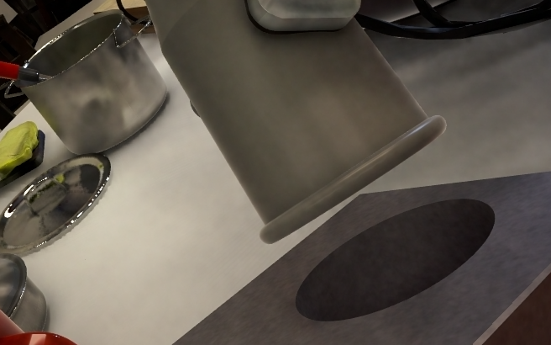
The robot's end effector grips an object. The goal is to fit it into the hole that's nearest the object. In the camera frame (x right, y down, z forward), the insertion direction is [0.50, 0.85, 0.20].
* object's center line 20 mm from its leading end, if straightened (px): [312, 109]
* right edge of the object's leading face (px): [449, 130]
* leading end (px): [356, 190]
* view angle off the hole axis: 69°
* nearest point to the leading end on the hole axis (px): [354, 191]
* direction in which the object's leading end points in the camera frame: [0.54, 0.84, -0.05]
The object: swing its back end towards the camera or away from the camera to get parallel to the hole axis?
towards
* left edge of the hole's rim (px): [295, 304]
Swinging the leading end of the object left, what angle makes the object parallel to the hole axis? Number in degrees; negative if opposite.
5
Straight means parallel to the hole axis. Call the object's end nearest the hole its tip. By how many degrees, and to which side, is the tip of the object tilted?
5° to the right
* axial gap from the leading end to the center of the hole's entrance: 16.9 mm
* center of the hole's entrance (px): [389, 256]
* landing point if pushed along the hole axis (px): [391, 254]
